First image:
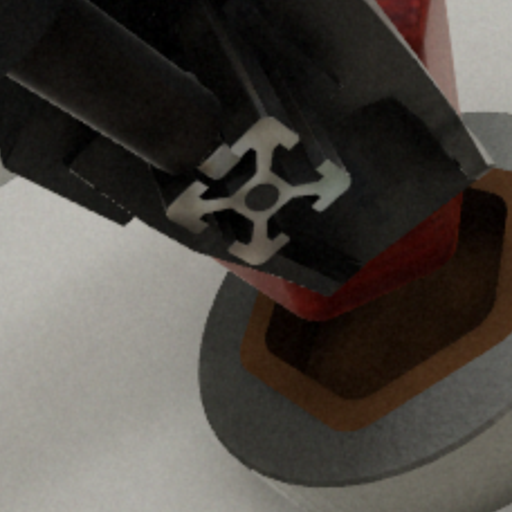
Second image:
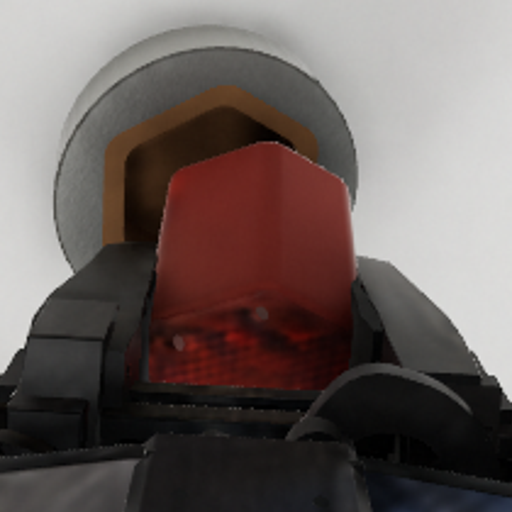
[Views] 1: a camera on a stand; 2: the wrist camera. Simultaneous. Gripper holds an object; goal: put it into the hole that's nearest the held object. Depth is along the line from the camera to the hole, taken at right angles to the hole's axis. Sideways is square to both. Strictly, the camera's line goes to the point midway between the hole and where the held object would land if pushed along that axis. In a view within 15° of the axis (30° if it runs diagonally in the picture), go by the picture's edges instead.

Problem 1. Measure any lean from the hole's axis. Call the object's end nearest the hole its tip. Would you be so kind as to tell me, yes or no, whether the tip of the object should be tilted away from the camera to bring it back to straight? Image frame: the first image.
No
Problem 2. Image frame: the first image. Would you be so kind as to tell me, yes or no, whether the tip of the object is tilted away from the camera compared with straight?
Yes
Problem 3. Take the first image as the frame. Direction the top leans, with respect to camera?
Toward the camera.
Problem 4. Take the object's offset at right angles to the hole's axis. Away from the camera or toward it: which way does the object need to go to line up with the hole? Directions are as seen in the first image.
toward
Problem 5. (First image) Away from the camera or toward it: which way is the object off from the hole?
away
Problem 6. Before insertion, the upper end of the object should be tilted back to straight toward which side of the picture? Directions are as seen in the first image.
Left
